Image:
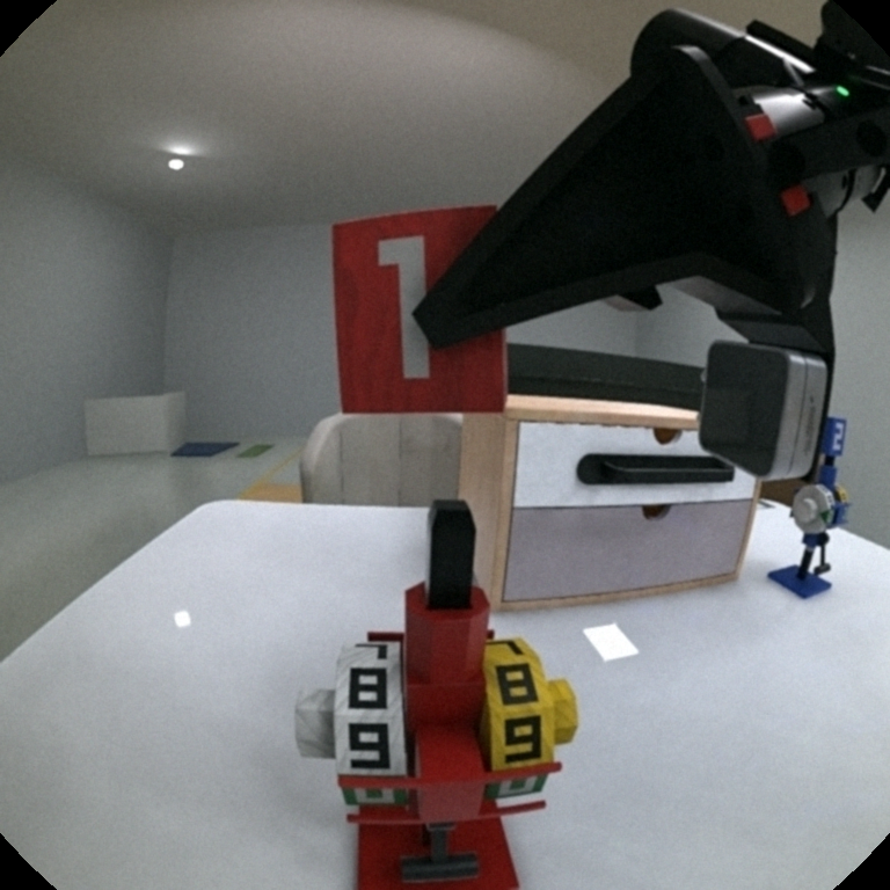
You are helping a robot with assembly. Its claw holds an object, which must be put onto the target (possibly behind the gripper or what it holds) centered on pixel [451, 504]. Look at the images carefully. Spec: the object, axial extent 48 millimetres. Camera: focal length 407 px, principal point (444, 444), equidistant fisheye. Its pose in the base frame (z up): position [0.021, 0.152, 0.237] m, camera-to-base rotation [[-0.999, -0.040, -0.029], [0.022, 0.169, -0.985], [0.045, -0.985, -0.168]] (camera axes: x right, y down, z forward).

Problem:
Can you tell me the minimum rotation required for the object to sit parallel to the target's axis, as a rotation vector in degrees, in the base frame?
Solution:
[5, -5, 0]
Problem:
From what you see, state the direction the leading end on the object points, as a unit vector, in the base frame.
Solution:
[-0.09, -0.10, -0.99]
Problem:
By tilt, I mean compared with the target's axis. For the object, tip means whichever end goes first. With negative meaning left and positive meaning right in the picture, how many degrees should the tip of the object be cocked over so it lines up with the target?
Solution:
-5°
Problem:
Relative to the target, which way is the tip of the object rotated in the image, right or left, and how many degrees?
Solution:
Right, 5 degrees
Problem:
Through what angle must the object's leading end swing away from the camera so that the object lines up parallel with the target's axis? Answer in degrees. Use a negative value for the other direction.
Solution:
-6
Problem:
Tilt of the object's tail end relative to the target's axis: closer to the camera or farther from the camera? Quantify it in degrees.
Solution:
closer, 6°
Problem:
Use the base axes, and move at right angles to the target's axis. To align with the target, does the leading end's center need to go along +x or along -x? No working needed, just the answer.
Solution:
-x
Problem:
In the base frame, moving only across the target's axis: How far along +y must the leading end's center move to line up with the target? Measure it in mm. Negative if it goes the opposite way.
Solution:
1
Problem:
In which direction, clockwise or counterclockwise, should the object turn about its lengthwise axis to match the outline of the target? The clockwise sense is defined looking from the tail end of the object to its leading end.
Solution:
counterclockwise
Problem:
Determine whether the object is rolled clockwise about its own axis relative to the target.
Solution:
yes
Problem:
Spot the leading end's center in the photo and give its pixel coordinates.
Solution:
(427, 406)
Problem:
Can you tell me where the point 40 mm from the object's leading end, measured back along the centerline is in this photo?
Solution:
(421, 251)
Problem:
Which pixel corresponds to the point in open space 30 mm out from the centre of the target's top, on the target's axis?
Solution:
(457, 391)
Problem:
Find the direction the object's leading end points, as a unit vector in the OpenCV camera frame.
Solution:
[0.04, 0.96, 0.26]
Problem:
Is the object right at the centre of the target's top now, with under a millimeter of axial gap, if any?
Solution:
no
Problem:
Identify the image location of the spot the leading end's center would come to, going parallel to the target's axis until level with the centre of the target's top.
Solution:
(424, 502)
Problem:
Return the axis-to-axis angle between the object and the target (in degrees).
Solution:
7°
